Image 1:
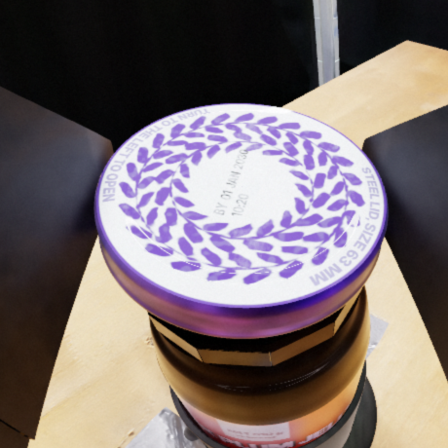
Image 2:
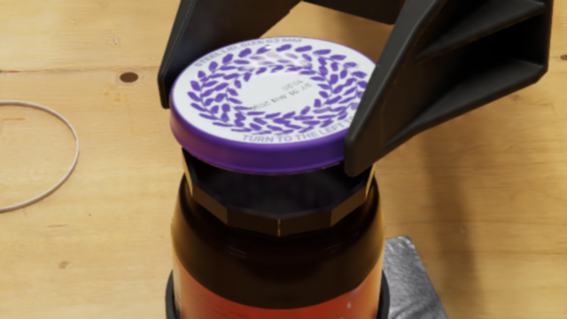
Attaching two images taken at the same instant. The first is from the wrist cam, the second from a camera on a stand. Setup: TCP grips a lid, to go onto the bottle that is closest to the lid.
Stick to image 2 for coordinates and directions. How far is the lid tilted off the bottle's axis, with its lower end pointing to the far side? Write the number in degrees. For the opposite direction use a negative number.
-9
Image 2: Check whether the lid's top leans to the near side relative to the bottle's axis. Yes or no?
no
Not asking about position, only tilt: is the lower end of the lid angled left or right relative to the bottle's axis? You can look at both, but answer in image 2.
right
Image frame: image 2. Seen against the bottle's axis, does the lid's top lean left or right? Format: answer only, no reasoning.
left
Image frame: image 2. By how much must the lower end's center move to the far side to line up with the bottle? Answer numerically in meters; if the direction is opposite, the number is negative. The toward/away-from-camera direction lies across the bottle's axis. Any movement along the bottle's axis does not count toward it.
-0.0001
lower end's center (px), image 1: [241, 207]
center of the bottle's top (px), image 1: [247, 250]
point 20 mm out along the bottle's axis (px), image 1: [237, 190]
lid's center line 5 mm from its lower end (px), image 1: [241, 192]
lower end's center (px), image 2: [280, 112]
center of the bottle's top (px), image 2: [279, 149]
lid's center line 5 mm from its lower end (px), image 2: [279, 98]
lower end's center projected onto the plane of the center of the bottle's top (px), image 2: [279, 149]
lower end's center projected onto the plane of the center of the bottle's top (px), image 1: [248, 250]
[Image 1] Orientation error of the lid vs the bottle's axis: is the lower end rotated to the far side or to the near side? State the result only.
far side
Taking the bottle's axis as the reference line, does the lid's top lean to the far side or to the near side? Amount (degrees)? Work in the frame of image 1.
5° to the near side
